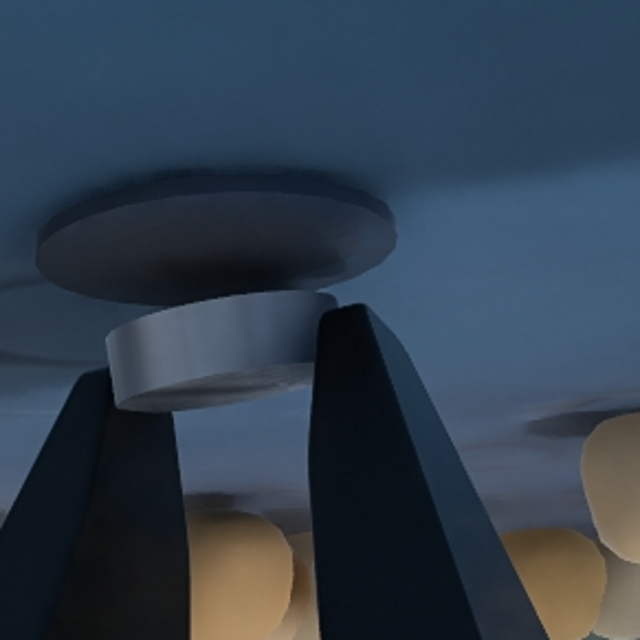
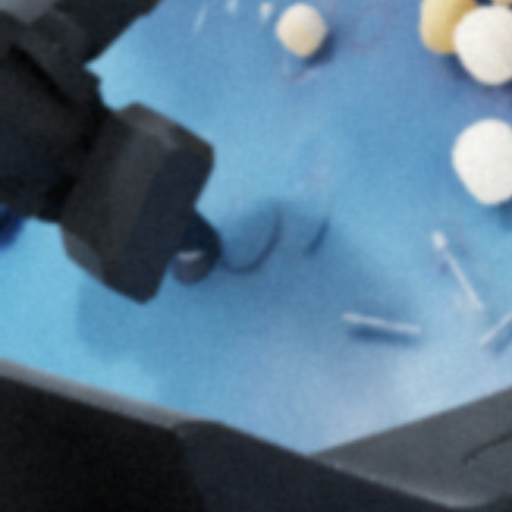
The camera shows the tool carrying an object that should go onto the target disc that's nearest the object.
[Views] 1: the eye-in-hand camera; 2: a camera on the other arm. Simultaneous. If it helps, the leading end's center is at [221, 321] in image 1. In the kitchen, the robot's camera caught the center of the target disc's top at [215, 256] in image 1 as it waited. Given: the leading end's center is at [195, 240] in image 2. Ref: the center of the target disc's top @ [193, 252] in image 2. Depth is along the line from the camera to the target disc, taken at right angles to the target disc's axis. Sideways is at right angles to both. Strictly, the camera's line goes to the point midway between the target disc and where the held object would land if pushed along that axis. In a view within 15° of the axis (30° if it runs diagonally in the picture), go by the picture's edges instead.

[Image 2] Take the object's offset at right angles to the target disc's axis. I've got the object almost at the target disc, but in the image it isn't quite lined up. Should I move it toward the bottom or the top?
bottom
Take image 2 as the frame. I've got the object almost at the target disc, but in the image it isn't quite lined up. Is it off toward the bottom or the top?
top
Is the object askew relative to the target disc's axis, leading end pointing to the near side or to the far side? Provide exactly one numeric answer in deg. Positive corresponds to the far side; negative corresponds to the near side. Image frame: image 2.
-4
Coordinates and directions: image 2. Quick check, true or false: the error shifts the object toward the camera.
True
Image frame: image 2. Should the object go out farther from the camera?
Yes
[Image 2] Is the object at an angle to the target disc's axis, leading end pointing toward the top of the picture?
No
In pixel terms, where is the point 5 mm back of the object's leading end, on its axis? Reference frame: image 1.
[231, 378]
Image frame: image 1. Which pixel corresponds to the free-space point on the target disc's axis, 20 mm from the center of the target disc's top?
[230, 496]
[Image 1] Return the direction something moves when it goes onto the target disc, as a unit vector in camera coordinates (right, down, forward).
[-0.05, -0.96, 0.26]
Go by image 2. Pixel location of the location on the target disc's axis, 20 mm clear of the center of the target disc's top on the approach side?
[167, 229]
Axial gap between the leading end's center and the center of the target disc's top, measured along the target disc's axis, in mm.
4.3 mm
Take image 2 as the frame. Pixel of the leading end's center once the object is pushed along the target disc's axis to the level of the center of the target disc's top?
[201, 245]
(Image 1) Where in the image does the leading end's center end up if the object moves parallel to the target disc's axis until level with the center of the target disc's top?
[218, 273]
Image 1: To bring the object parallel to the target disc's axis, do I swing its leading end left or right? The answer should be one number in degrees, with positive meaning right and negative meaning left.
6
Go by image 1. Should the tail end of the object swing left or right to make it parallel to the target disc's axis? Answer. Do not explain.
Left
